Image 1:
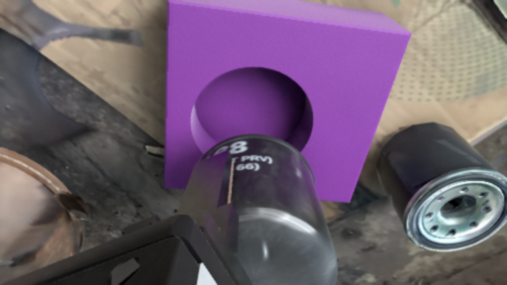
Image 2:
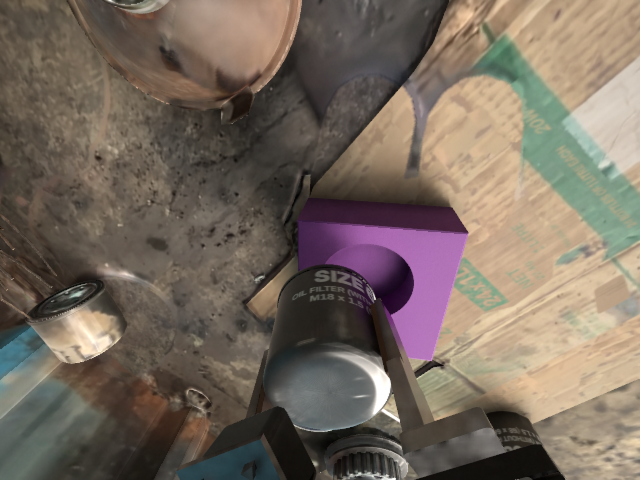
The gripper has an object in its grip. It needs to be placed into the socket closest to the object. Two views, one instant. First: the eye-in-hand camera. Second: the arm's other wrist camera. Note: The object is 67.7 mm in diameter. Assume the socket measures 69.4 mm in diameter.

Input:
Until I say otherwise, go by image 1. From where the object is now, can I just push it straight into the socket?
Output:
No. Swing the object's rear end 8.1° to the far side, pivoting on its leading end. Shift the object 0.002 m right and 0.026 m to the near side. Then push it straight in.
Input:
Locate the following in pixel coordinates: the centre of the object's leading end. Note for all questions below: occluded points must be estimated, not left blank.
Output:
x=252, y=188
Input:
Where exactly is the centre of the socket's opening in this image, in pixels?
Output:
x=252, y=125
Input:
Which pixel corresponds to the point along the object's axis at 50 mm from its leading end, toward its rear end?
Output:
x=253, y=250
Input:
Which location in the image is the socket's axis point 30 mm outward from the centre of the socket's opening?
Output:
x=254, y=154
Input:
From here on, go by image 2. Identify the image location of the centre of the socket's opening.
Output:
x=365, y=284
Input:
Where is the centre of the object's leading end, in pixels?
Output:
x=326, y=304
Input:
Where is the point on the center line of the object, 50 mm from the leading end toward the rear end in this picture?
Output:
x=328, y=362
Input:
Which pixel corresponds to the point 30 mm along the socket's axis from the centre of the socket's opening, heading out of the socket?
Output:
x=365, y=311
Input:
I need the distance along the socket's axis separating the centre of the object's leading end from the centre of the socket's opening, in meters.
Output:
0.024 m
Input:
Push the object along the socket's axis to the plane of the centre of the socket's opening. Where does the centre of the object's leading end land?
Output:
x=330, y=284
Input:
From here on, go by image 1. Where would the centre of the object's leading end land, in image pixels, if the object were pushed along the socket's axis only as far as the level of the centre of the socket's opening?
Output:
x=251, y=163
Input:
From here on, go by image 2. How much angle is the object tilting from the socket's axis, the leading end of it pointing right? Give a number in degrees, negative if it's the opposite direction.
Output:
-7.6
